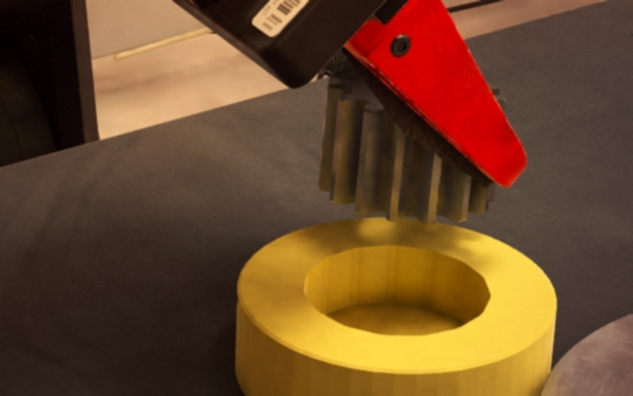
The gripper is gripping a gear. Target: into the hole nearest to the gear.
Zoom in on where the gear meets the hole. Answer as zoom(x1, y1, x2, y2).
zoom(270, 90, 570, 390)
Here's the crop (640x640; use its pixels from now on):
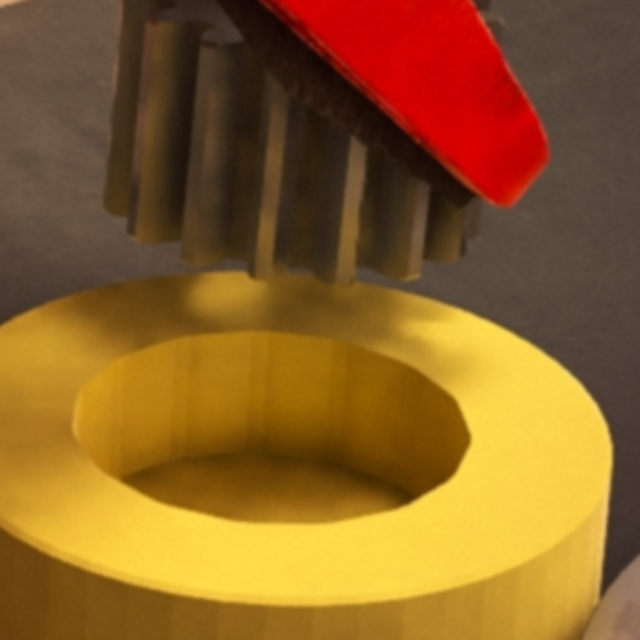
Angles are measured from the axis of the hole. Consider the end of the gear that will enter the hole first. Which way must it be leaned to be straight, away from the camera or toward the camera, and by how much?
Away from the camera, 5°
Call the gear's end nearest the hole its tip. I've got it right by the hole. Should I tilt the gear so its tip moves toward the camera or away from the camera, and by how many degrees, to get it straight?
Tip away from the camera, 5°
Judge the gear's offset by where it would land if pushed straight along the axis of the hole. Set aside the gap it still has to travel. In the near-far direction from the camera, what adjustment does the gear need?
Move it nearer the camera.
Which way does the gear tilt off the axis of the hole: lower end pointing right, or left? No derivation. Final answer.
left
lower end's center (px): (290, 216)
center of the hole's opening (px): (271, 424)
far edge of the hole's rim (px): (277, 331)
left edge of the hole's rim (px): (71, 412)
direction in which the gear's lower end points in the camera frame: [-0.08, 0.93, 0.36]
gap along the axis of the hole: 10.9 mm
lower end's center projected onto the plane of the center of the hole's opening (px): (284, 302)
